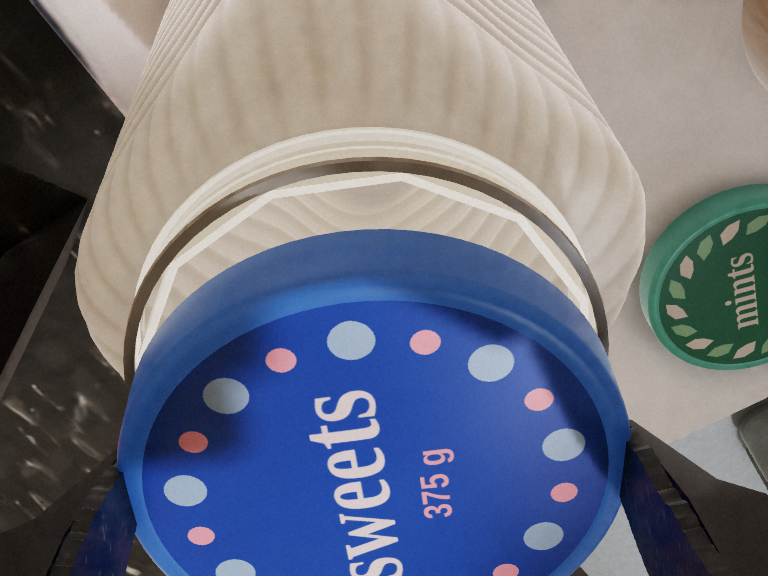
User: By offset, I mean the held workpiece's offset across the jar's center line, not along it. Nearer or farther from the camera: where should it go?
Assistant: nearer

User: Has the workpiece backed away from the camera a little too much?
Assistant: Yes
